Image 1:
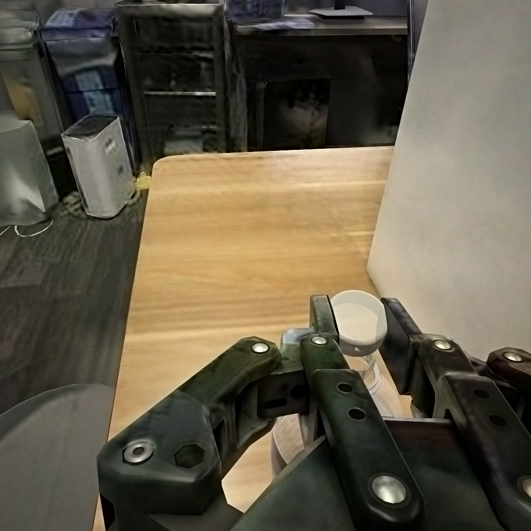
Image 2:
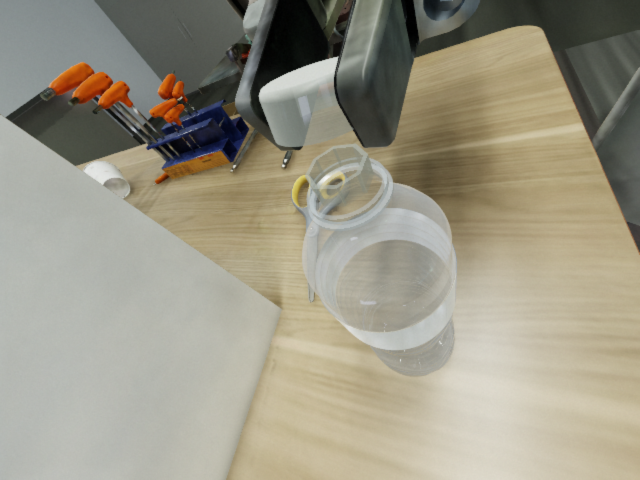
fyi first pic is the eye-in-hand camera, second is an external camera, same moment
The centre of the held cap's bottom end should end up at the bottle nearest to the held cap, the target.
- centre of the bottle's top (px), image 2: [335, 165]
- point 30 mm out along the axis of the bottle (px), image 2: [287, 59]
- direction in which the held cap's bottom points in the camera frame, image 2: [0.27, 0.72, 0.64]
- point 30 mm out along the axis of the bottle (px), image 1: [364, 303]
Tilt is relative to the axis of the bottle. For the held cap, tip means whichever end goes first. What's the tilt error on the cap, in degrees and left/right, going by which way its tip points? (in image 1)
3° left
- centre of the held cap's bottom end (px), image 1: [353, 328]
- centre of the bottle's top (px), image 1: [352, 352]
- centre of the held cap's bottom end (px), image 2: [321, 123]
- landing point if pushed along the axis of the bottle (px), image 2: [340, 167]
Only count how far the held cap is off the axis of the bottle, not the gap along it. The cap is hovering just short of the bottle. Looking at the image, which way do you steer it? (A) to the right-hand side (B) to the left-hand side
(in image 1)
A
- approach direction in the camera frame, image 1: [-0.02, 0.78, 0.63]
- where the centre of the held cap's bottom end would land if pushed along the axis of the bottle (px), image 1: [347, 351]
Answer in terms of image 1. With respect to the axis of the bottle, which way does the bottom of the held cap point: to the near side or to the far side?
far side
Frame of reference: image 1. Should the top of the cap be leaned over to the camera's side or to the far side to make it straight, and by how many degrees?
To the far side, 13 degrees.
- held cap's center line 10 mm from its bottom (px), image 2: [309, 79]
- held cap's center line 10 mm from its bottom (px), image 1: [357, 316]
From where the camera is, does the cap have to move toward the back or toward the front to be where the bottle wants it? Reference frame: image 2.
back
